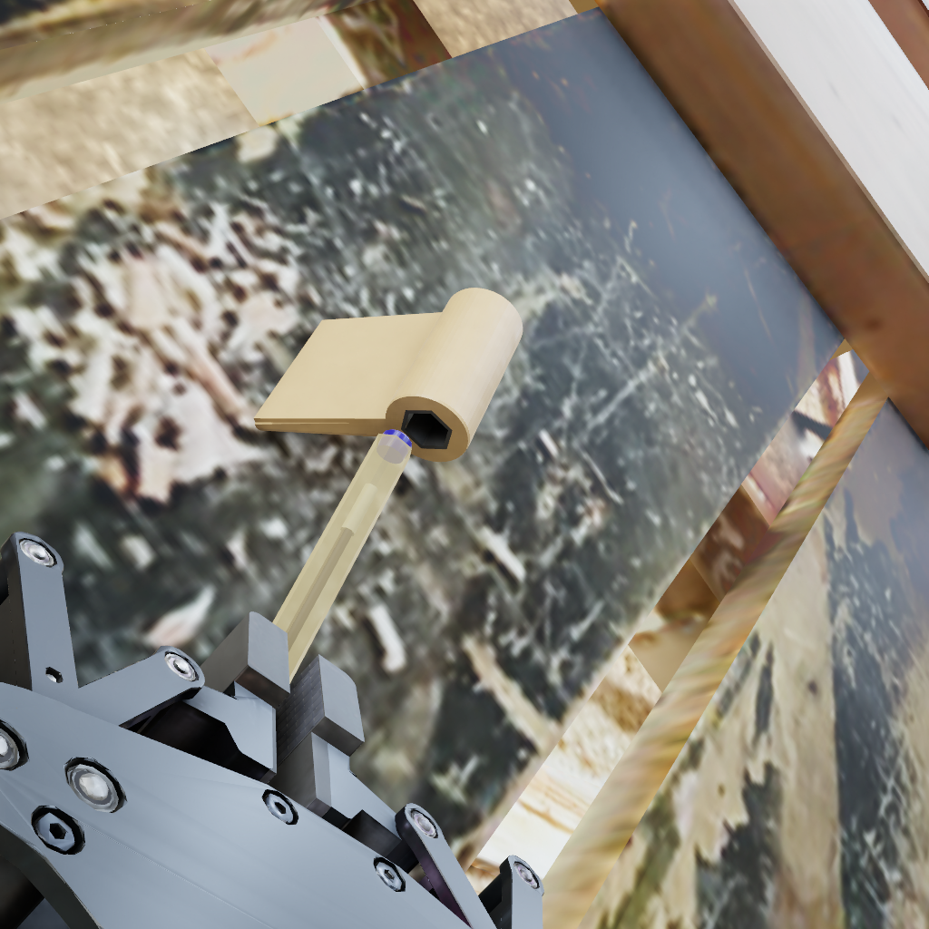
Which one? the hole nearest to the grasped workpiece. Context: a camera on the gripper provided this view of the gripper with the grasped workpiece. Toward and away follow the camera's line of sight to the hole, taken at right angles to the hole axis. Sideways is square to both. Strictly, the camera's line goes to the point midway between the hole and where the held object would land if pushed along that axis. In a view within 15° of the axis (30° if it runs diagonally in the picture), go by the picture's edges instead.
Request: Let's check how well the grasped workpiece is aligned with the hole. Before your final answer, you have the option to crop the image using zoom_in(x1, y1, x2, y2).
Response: zoom_in(250, 330, 520, 600)
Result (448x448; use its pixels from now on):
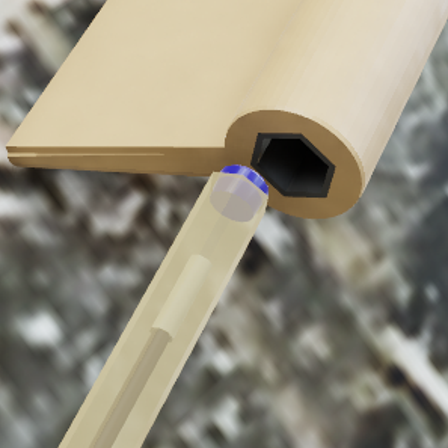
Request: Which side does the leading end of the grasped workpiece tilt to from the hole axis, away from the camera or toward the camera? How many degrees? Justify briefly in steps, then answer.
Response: Leading end at (246, 179)
30 mm back along its center line: (127, 396)
If it were straight, that would be at (136, 378)
The difference has a component of 22.0 px away from the camera
At about 5.24 px/mm, that's 22.0 / 5.24 = 4.2 mm
Its rear end leans asin(4.2 / 30) = 8° that way, so its leading end points toward the camera
Final answer: 8° toward
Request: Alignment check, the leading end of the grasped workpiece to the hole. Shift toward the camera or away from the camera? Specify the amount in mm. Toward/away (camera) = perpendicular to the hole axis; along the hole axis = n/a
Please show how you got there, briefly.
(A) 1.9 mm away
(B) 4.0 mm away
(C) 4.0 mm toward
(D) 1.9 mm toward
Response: Leading end at (246, 179), hole at (292, 165)
Gap along the axis ≈ 6.8 mm
Pushed straight in, it lands at (268, 139)
Its miss has a component of 11.0 px toward the camera
Scale that way ≈ 5.69 px/mm
Offset = 11.0 / 5.69 = 1.9 mm
Final answer: A
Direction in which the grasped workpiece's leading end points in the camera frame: [0.37, -0.76, 0.53]
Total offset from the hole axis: 4.3 mm
